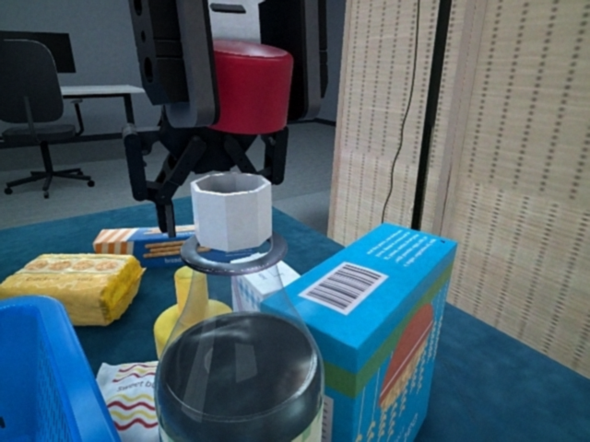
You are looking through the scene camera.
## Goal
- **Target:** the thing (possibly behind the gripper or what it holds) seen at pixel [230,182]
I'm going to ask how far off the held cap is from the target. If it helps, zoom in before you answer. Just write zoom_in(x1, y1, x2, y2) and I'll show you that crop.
zoom_in(90, 0, 330, 240)
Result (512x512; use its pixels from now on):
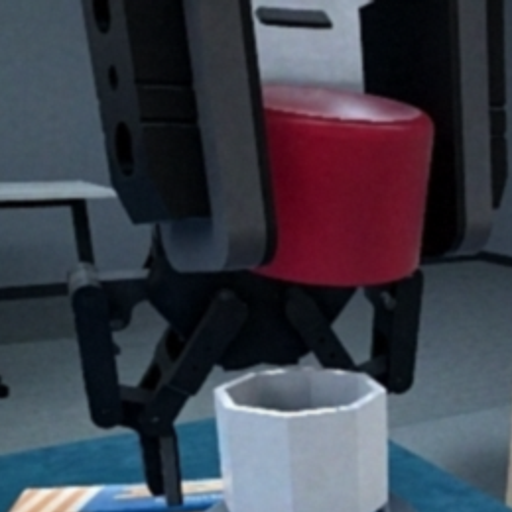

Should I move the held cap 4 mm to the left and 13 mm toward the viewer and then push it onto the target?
Not yet. Swing the held cap's tail end 5° to the left and 10° away from the viewer, pivoting on its lower end. Then make that move, and slide it straight on.
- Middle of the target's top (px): (300, 389)
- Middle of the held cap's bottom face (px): (319, 251)
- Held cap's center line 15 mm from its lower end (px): (325, 146)
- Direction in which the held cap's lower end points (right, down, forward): [-0.12, 0.85, 0.51]
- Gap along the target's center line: 17 mm
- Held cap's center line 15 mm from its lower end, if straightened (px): (315, 143)
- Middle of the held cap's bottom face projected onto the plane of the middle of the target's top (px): (324, 365)
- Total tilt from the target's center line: 11°
